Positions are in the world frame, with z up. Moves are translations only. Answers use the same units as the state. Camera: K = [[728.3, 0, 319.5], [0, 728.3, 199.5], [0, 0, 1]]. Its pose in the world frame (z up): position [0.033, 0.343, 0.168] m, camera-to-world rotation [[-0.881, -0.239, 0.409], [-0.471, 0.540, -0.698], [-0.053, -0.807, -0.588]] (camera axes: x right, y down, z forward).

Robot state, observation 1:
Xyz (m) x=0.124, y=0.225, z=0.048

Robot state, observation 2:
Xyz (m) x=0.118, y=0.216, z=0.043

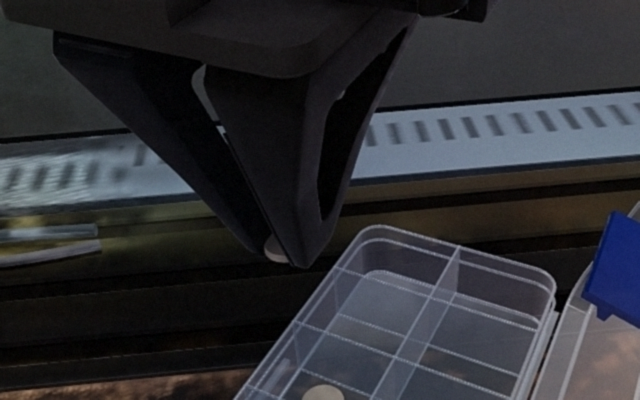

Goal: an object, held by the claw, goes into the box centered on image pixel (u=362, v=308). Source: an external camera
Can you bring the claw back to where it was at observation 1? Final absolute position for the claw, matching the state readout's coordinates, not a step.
x=0.124, y=0.225, z=0.048

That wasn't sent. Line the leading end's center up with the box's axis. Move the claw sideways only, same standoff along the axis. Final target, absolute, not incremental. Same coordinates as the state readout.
x=0.100, y=0.209, z=0.043

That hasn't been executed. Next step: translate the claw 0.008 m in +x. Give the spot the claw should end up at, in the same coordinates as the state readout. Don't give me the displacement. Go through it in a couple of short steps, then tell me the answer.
Now at x=0.118, y=0.216, z=0.043
Move by x=0.008, y=0.000, z=0.000
x: 0.118 + 0.008 = 0.126
y: 0.216 + 0.000 = 0.216
z: 0.043 + 0.000 = 0.043
So: x=0.126, y=0.216, z=0.043
